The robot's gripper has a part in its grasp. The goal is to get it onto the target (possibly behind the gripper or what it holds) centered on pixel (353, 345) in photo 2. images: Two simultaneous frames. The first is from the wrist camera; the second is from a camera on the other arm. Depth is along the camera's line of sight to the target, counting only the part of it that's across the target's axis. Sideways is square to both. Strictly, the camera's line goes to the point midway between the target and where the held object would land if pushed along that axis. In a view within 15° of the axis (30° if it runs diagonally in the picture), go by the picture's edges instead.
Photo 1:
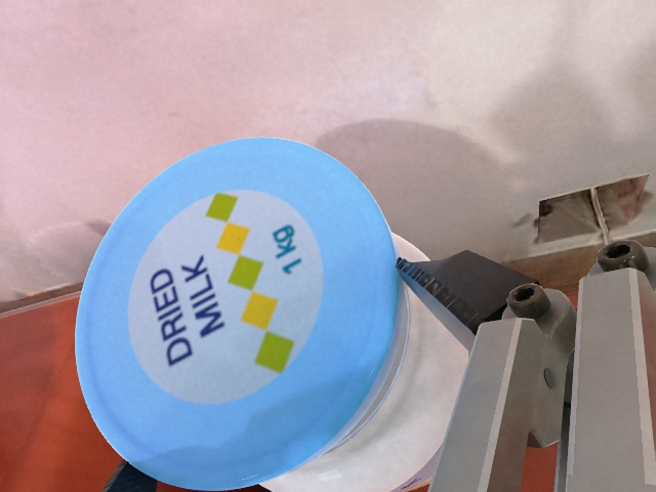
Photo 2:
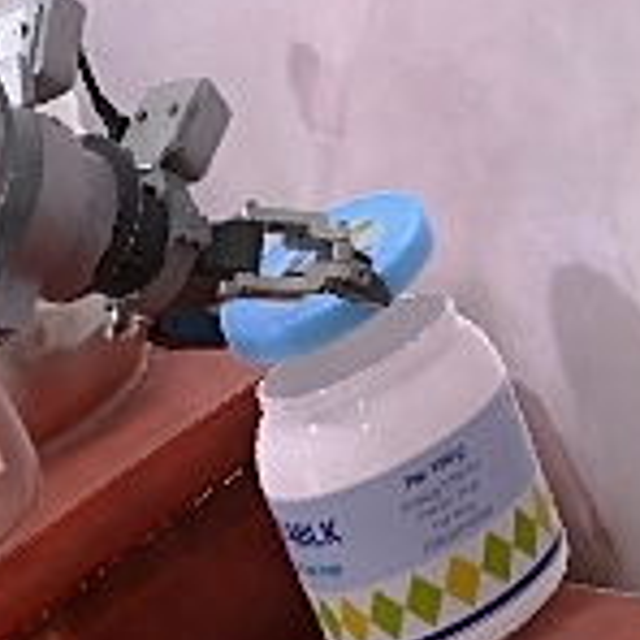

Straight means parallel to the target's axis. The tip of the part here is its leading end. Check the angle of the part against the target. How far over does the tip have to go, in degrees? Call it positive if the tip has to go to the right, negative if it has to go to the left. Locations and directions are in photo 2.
-5°

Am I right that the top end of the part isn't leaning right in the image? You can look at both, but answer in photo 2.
Yes

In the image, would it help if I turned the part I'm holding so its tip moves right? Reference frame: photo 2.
No

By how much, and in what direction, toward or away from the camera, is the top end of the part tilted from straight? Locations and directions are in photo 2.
10° toward the camera
